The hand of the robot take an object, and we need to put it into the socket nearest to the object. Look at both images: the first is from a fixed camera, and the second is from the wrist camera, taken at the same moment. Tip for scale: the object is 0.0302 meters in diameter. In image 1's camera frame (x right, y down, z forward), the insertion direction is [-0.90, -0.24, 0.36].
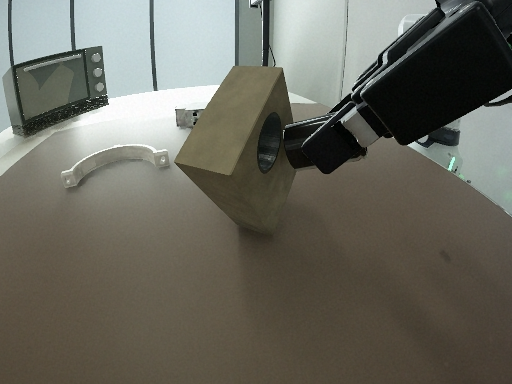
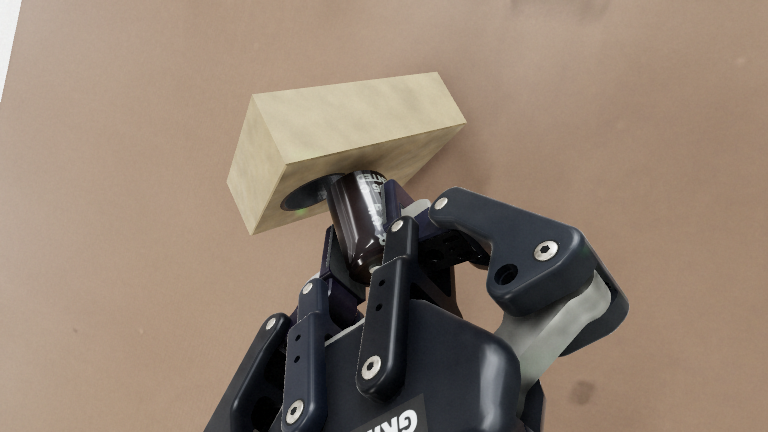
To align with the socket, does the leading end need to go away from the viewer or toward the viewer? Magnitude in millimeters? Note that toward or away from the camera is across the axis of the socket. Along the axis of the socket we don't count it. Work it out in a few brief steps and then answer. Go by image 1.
Image 1: leading end at x=293, y=147, socket at x=270, y=143
Image 2: leading end at x=357, y=191, socket at x=315, y=192
Let g be the gap along the axis, d the offset away from image 1's camera, and s the offset downward in image 1
s ≈ 0.2 mm
In image 1 it looks 14.2 mm out along the axis: 0.94 g + 0.35 d = 14.2
In image 2 it looks 18.0 mm across the axis (right is positive): 1.0 d + 0.08 s = 18.0
Solving: g = 8.4 mm, d = 18.0 mm
=> Toward, 18.0 mm
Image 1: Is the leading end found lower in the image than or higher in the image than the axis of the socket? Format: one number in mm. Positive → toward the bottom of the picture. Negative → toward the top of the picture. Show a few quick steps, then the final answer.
Leading end at x=293, y=147, socket at x=270, y=143
Gap along the axis ≈ 8.5 mm
Pushed straight in, it lands at x=280, y=145
Its miss has a component of 0.4 px toward the bottom of the picture
Scale that way ≈ 1.67 px/mm
Offset = 0.4 / 1.67 = 0.2 mm
=> 0.2
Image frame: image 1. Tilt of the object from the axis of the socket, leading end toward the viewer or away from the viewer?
Away
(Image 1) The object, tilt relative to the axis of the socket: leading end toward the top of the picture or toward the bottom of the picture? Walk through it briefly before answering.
Leading end at x=293, y=147
10 mm back along its center line: x=308, y=144
If it were straight, that would be at x=308, y=151
The difference has a component of 6.3 px toward the top of the picture
At about 1.64 px/mm, that's 6.3 / 1.64 = 3.8 mm
Its tail end leans asin(3.8 / 10) = 22° that way, so its leading end points toward the bottom of the picture
=> Down
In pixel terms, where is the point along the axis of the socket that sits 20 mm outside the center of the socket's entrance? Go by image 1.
x=304, y=149
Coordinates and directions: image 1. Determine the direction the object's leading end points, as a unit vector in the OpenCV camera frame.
[-0.85, 0.14, 0.51]
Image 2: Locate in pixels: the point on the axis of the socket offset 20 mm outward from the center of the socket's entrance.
x=333, y=229
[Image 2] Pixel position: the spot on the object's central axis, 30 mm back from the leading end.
x=375, y=242
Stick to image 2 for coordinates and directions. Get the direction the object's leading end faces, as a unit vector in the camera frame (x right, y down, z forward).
[-0.30, -0.77, 0.56]
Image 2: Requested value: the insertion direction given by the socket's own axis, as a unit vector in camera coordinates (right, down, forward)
[-0.45, -0.87, 0.19]
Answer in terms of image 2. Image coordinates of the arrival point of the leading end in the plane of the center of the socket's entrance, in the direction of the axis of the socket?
x=349, y=175
